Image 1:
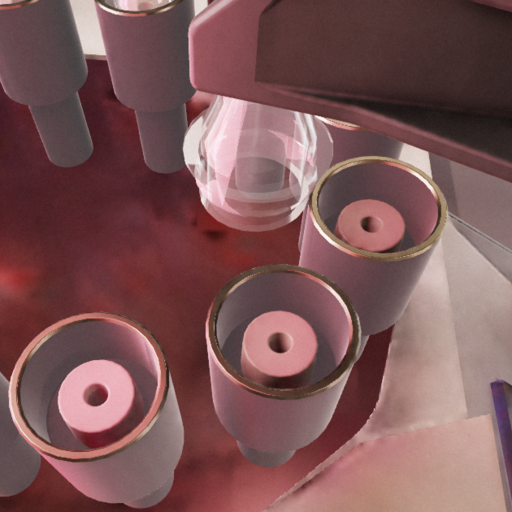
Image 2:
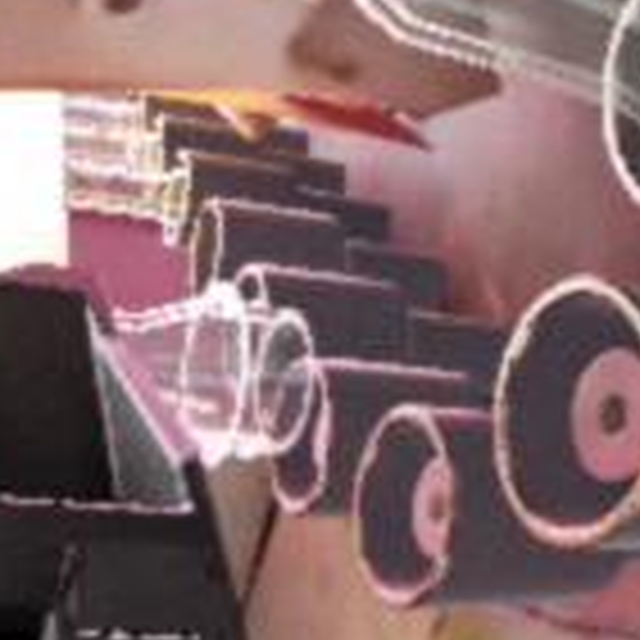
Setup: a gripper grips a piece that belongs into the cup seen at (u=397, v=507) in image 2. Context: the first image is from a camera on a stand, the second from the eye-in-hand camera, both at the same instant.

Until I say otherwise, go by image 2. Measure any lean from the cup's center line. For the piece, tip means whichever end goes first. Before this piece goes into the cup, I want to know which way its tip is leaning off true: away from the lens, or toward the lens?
Away from the lens

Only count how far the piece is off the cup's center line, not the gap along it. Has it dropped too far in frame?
No

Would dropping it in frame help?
Yes

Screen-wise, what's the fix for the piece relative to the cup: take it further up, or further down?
Take it further down on the screen.

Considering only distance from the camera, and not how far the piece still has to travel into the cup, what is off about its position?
It is too close to the camera

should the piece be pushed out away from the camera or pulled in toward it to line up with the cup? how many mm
pushed out away from the camera, 5 mm
